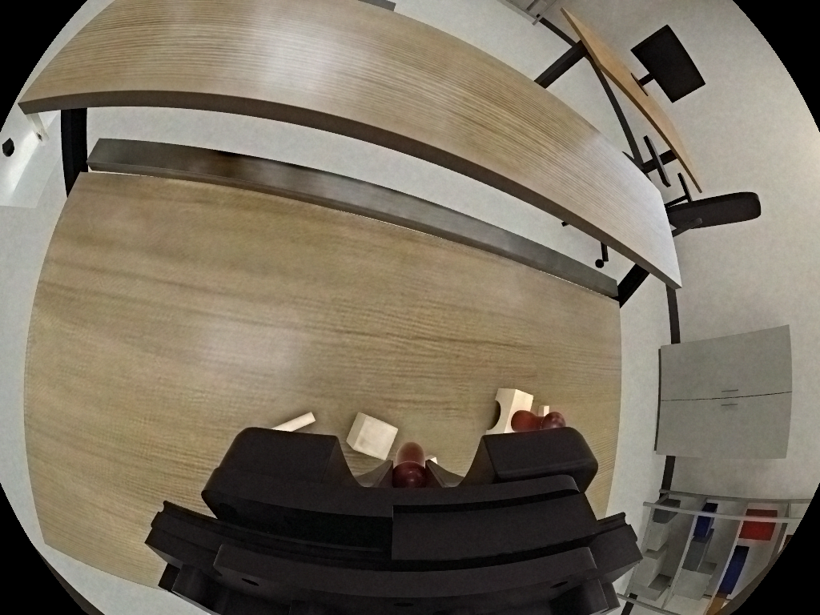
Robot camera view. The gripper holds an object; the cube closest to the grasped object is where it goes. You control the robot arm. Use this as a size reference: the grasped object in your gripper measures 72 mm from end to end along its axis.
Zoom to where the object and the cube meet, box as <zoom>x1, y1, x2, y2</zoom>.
<zoom>330, 330, 530, 530</zoom>
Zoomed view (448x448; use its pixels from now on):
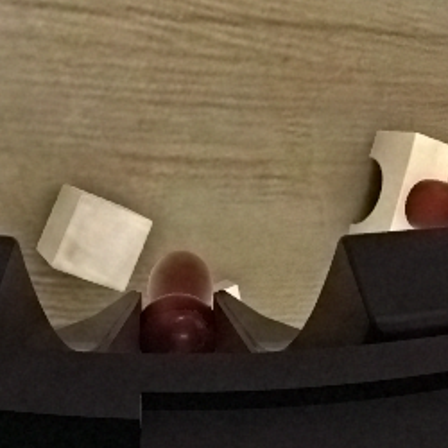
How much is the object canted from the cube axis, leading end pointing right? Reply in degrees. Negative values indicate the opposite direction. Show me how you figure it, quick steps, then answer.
Leading end at (181, 276)
50 mm back along its center line: (179, 319)
If it were straight, that would be at (263, 324)
The difference has a component of 76.1 px left
At about 3.69 px/mm, that's 76.1 / 3.69 = 20.6 mm
Its back end leans asin(20.6 / 50) = 24° that way, so its leading end points right
So: 24
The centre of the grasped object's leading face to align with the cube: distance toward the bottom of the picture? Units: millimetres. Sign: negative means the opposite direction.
-2.8
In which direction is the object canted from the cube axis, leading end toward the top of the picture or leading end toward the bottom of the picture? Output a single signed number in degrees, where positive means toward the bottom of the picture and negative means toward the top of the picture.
4
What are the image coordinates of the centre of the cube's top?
(104, 245)
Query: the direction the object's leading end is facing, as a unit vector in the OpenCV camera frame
[0.01, 0.26, 0.97]
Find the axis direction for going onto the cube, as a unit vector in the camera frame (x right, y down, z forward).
[-0.41, 0.17, 0.90]
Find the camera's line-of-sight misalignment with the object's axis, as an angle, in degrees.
12
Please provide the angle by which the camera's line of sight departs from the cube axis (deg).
22
